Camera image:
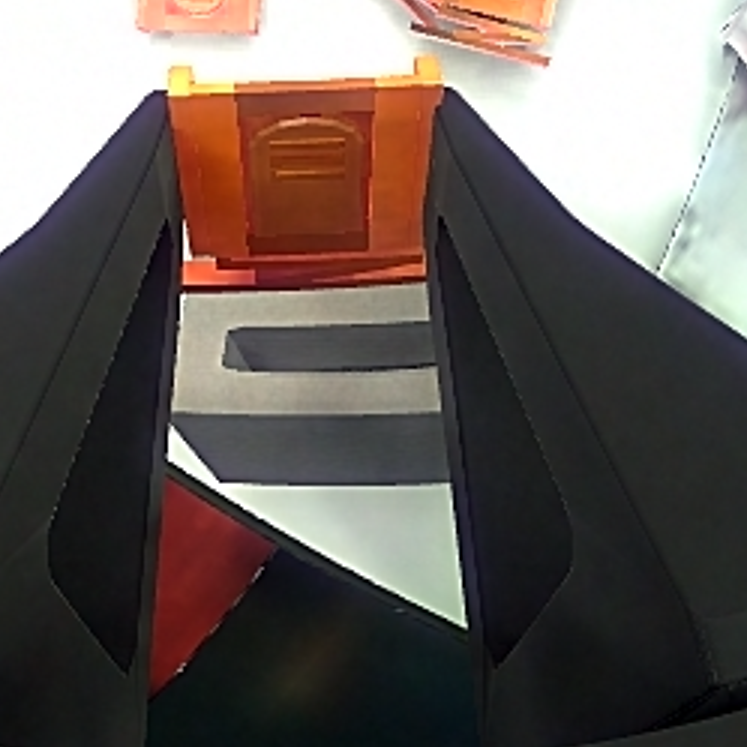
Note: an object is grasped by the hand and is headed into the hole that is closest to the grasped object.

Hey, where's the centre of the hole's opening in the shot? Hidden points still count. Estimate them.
(339, 348)
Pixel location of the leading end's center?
(308, 278)
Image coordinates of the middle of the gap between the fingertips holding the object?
(302, 129)
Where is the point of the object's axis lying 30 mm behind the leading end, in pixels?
(305, 117)
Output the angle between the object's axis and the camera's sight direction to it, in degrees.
36.0°
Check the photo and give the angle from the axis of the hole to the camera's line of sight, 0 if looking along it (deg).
29.3°
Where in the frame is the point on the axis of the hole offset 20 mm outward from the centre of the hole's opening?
(313, 281)
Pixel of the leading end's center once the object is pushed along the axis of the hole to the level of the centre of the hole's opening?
(340, 357)
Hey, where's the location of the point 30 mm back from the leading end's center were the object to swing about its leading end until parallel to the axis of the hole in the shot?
(251, 134)
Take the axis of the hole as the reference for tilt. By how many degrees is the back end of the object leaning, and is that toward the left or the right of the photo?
11.7°, toward the right.
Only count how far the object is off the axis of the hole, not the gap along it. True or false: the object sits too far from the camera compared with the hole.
False
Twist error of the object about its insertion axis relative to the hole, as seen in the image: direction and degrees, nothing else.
counterclockwise 8.3°
